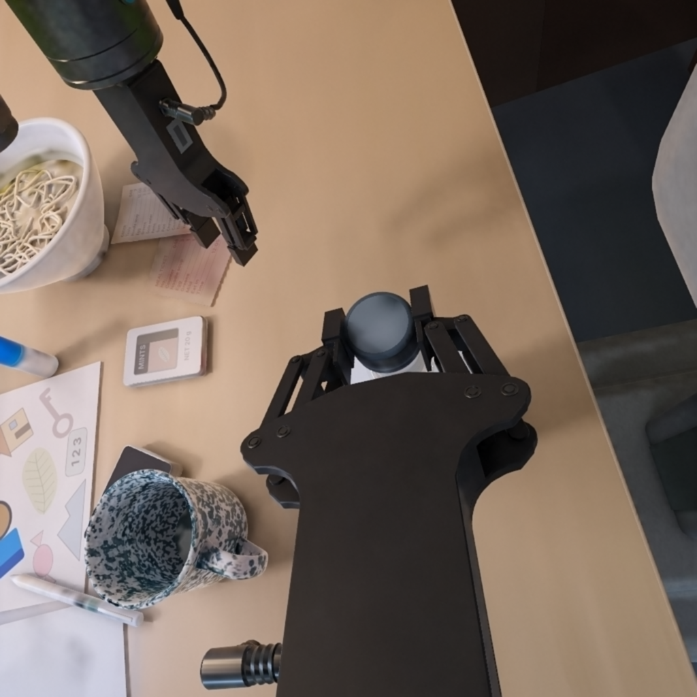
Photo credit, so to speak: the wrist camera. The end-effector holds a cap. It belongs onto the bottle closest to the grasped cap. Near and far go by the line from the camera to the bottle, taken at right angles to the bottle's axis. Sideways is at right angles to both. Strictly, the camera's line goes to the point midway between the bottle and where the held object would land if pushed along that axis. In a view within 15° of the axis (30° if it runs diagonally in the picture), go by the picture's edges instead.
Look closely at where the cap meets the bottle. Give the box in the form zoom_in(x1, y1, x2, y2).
zoom_in(330, 260, 460, 390)
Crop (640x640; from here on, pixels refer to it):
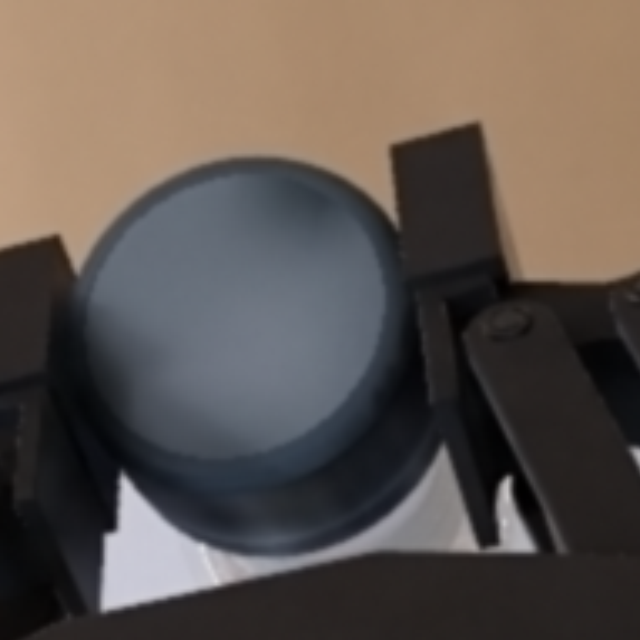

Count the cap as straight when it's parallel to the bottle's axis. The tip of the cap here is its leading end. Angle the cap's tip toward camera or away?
away

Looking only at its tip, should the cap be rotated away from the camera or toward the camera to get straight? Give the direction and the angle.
Away from the camera, 3°

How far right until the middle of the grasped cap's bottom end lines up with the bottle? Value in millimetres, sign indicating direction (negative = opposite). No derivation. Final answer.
0.2

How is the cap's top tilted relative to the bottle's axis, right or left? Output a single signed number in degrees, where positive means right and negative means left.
-1

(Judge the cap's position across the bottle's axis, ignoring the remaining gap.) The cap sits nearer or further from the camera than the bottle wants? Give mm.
Further, 2.4 mm.

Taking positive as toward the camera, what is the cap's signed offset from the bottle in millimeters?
-2.4 mm
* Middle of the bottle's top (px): (312, 440)
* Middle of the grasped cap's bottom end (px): (283, 393)
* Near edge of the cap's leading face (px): (363, 535)
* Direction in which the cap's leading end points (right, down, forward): [0.31, 0.35, 0.88]
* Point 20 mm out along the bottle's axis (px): (268, 363)
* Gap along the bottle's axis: 6.9 mm
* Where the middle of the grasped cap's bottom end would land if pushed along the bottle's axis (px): (298, 419)
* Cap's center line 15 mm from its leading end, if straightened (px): (248, 332)
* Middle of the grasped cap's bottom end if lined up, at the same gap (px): (297, 415)
